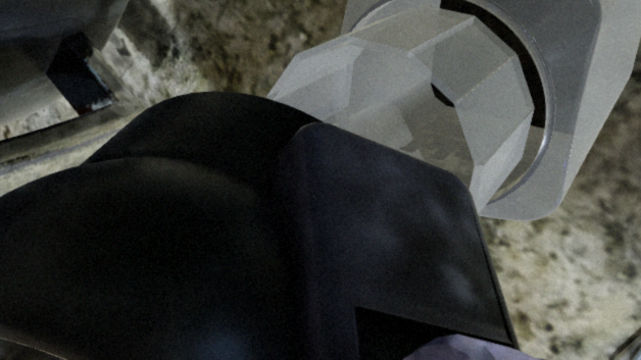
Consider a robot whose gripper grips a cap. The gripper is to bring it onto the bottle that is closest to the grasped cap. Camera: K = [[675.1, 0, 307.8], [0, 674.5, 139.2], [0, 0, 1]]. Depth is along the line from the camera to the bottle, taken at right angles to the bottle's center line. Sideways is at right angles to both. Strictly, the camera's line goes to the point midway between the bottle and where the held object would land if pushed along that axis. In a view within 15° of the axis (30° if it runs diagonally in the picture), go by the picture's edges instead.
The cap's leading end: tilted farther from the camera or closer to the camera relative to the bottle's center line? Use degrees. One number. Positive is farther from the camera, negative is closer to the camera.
1

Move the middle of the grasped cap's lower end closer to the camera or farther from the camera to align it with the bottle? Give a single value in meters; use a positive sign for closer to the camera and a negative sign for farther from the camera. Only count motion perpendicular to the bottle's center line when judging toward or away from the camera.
0.0024

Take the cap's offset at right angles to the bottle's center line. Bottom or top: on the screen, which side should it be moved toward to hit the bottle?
top

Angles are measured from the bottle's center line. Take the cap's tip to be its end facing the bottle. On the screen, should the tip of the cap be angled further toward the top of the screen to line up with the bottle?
No
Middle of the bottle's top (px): (362,157)
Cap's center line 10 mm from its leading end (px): (224,296)
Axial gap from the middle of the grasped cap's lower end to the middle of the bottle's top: 0.0298 m
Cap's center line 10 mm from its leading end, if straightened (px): (210,281)
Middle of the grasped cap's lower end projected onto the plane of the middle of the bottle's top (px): (356,169)
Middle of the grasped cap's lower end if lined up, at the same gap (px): (262,233)
